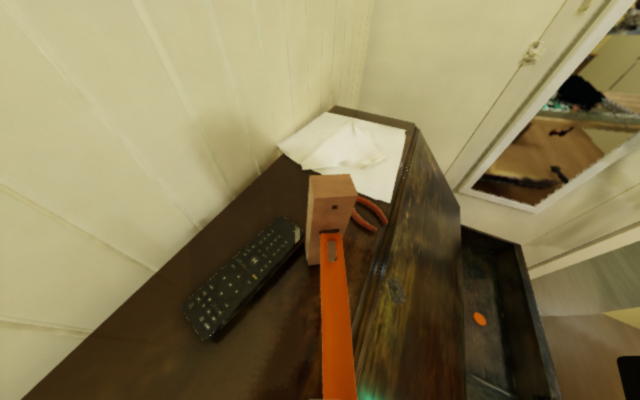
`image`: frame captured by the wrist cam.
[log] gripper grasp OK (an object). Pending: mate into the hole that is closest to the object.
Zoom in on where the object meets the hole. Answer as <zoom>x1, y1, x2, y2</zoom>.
<zoom>240, 190, 390, 340</zoom>
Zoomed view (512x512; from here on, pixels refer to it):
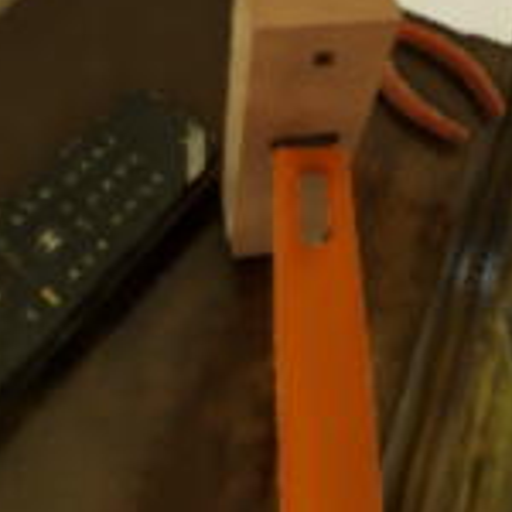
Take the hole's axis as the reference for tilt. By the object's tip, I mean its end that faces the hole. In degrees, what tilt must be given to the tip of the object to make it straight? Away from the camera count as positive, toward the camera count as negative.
-7°
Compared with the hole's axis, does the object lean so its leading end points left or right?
Right
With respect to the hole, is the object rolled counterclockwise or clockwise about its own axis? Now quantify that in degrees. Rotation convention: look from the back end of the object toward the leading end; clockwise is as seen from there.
6° counterclockwise
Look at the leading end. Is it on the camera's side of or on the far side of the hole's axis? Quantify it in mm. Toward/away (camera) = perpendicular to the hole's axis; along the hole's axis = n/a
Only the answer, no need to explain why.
9 mm to the camera's side
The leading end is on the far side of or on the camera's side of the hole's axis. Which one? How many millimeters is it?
9 mm to the camera's side
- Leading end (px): (309, 150)
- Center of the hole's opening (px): (304, 141)
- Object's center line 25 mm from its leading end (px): (314, 225)
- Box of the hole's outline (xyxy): [268, 132, 340, 151]
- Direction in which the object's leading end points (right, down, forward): [-0.01, -0.69, 0.73]
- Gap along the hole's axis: 9 mm
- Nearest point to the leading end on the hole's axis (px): (310, 165)
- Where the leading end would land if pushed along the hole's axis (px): (304, 126)
